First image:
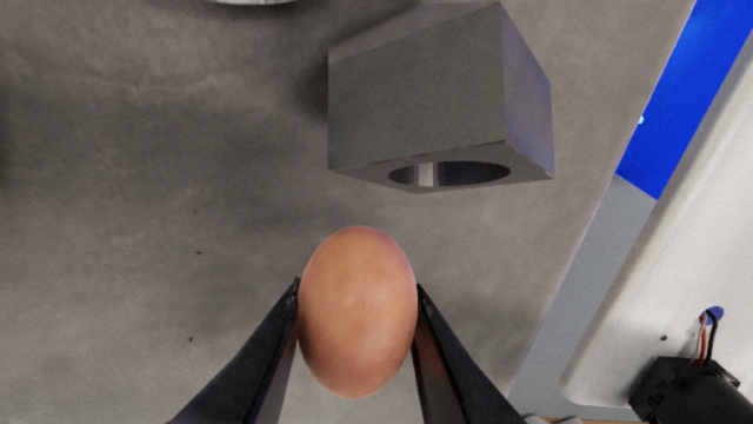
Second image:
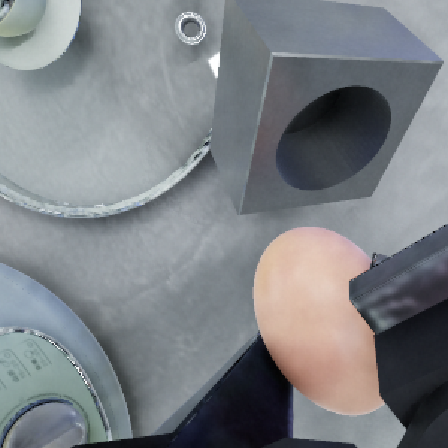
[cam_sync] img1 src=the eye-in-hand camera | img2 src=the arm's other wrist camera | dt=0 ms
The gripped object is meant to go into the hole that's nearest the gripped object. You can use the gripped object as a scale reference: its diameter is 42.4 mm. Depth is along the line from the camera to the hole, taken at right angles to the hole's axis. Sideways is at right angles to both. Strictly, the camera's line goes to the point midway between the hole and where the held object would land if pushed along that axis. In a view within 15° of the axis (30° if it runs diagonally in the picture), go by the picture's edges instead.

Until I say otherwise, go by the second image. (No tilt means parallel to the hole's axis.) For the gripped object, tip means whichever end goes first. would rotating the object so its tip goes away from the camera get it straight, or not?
yes
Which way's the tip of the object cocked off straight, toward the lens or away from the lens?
Toward
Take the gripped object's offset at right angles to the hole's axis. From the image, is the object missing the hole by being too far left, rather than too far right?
Yes
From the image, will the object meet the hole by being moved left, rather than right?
No
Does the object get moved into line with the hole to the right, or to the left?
right
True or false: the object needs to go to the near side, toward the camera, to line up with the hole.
True
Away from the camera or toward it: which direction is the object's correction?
Toward the camera.
